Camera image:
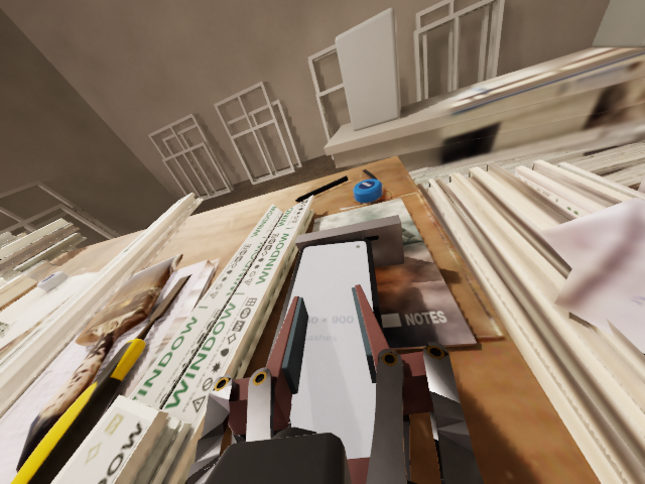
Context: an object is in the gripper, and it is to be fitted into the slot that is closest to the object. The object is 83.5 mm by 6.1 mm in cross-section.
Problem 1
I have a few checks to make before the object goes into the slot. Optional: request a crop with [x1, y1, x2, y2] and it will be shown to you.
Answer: [180, 160, 470, 450]
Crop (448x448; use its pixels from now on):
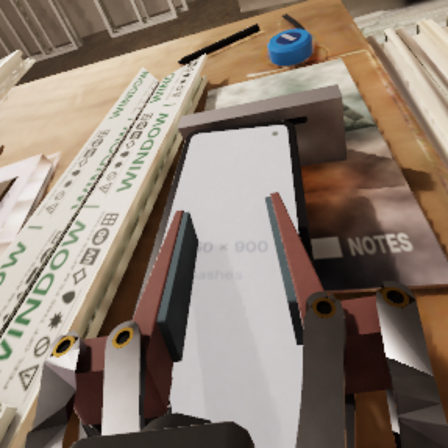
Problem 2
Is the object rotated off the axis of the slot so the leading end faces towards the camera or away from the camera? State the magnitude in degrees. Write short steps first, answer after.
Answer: Leading end at [239, 127]
50 mm back along its center line: [234, 176]
If it were straight, that would be at [235, 178]
The difference has a component of 1.9 px towards the camera
At about 0.97 px/mm, that's 1.9 / 0.97 = 2.0 mm
Its tail end leans asin(2.0 / 50) = 2° that way, so its leading end points away from the camera
=> away, 2°
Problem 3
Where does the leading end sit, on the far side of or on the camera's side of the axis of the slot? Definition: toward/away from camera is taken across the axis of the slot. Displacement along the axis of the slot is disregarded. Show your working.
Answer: Leading end at [239, 127], slot at [253, 128]
Gap along the axis ≈ 5.7 mm
Pushed straight in, it lands at [239, 122]
Its miss has a component of 5.8 px towards the camera
Scale that way ≈ 0.94 px/mm
Offset = 5.8 / 0.94 = 6.2 mm
=> camera's side
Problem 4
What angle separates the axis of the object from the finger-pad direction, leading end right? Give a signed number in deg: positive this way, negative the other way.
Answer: 9
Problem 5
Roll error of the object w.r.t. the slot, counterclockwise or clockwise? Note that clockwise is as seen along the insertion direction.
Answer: clockwise
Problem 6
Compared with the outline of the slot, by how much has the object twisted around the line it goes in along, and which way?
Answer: Clockwise, 5°.
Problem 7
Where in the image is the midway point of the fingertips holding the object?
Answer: [230, 219]
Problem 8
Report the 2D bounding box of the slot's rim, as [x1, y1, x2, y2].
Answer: [203, 115, 308, 140]
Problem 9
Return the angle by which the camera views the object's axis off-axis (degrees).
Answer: 40°
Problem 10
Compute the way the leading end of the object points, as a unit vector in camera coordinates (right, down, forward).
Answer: [0.11, -0.63, 0.77]
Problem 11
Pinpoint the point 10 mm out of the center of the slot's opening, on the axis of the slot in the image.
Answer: [253, 137]
